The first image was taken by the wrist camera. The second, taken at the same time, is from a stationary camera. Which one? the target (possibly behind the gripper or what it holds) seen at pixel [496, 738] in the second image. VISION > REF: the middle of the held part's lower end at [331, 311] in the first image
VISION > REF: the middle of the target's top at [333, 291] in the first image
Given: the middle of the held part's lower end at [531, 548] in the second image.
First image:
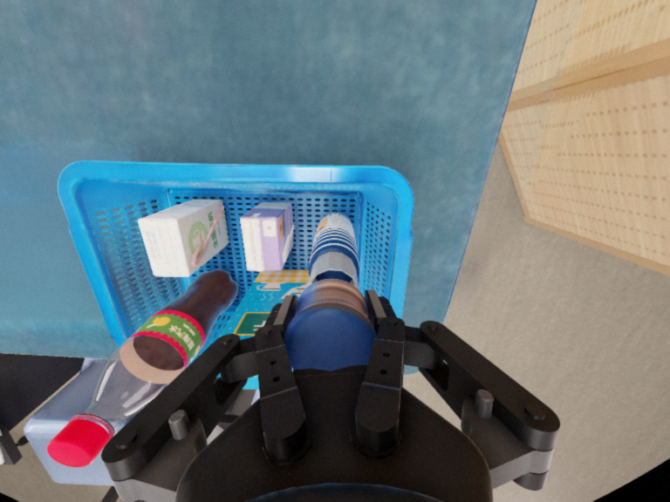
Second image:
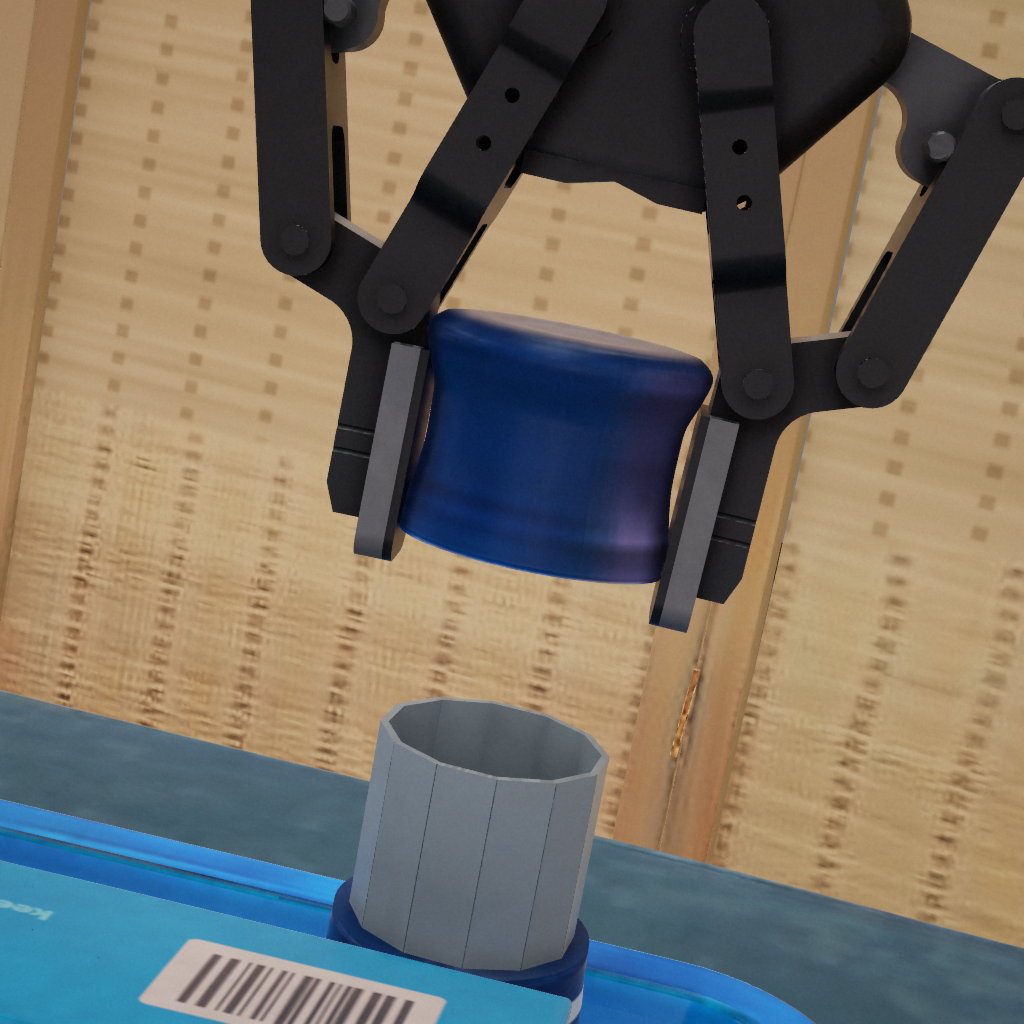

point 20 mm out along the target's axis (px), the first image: [332, 305]
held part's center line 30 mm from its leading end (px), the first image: [330, 340]
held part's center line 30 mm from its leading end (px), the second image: [564, 380]
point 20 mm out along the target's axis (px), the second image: [516, 630]
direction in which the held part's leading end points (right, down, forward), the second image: [-0.19, 0.97, 0.15]
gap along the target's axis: 33.7 mm
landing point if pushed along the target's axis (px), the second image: [497, 729]
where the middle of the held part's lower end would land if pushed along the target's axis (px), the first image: [332, 286]
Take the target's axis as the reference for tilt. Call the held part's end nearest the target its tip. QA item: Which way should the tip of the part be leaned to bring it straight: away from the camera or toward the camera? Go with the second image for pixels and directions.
The tip should be leaned 4.8° away from the camera.
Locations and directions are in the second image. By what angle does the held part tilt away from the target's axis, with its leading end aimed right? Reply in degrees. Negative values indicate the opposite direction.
-0.7
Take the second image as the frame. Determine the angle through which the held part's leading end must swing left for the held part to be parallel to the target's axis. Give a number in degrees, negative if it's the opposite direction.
-0.7
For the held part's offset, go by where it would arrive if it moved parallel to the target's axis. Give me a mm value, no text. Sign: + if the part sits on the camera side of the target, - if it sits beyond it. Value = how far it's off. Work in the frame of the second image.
-4.8
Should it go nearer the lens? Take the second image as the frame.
Yes
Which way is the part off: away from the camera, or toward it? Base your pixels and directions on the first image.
toward
